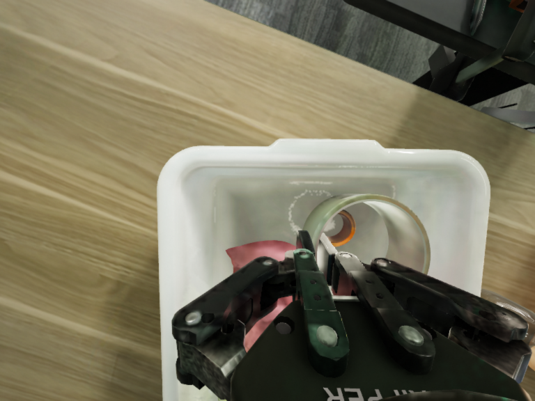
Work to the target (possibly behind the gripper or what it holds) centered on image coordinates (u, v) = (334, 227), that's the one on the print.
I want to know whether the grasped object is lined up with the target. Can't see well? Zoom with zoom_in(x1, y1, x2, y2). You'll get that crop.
zoom_in(290, 180, 420, 310)
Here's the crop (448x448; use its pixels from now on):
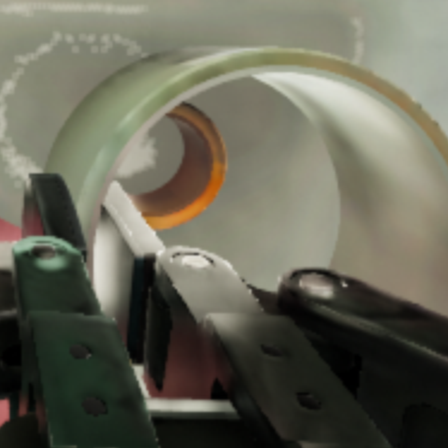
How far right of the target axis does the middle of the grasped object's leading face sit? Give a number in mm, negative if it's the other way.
-3.5
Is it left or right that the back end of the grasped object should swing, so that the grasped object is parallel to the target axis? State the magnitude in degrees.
0°
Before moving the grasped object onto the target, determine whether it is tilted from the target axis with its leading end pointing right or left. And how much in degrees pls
0°
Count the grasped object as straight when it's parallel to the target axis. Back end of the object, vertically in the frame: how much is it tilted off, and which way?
3°, up
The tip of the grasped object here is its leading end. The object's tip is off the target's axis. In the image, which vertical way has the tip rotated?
Down
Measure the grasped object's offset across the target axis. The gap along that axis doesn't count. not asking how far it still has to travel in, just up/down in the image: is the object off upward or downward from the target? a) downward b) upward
a
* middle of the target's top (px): (155, 163)
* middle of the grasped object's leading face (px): (197, 212)
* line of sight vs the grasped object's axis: 23°
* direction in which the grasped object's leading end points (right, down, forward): [0.01, -0.04, 1.00]
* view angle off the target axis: 21°
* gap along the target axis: 48.6 mm
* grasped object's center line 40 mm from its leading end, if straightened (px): (266, 266)
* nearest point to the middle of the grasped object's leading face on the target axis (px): (211, 203)
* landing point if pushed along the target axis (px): (144, 170)
